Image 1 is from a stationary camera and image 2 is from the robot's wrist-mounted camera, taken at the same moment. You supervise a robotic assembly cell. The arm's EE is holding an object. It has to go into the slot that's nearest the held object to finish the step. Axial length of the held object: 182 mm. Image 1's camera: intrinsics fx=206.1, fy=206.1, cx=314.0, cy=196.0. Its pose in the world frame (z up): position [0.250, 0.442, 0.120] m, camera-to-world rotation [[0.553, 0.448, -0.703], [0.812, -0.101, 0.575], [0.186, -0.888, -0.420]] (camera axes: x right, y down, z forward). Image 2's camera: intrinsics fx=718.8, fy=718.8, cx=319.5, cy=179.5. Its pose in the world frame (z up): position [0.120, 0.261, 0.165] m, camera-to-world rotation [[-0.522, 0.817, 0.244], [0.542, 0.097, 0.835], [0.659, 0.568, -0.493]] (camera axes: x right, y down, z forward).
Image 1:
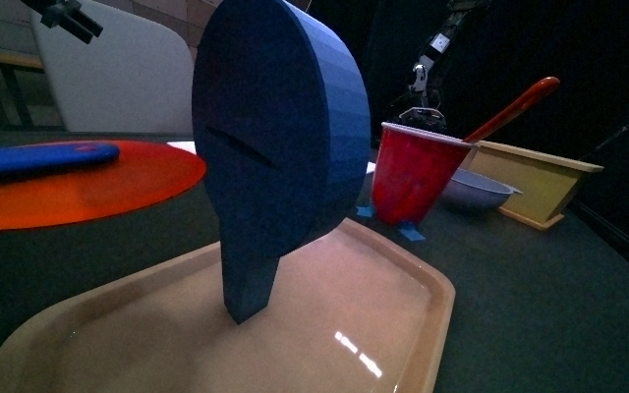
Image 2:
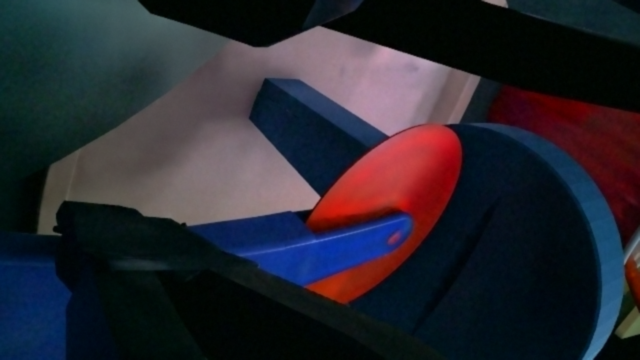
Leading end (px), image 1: (200, 158)
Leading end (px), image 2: (441, 213)
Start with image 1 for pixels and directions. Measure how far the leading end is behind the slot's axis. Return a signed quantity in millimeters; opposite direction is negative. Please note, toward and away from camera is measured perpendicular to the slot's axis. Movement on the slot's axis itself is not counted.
17
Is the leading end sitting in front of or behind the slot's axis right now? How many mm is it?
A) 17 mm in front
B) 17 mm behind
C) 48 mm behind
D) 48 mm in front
B
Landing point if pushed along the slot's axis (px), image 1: (217, 157)
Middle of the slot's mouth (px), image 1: (235, 144)
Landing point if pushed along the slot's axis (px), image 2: (452, 210)
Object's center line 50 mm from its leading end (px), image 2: (325, 227)
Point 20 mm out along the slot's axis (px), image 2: (417, 281)
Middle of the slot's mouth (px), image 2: (453, 269)
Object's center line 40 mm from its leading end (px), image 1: (40, 175)
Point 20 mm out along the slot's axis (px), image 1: (170, 145)
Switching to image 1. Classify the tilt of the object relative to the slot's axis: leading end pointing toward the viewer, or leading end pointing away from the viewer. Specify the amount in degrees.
Toward, 2°
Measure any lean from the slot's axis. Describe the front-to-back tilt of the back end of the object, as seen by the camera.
Leaning away from the camera
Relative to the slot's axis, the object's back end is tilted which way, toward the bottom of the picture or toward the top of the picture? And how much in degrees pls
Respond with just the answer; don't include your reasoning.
Down, 3°
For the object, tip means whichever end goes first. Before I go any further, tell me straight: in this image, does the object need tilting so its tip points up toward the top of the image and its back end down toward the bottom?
No
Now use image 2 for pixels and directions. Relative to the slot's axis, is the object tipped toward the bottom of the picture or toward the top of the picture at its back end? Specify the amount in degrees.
Up, 3°
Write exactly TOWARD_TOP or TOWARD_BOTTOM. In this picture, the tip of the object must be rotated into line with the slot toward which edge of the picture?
TOWARD_TOP
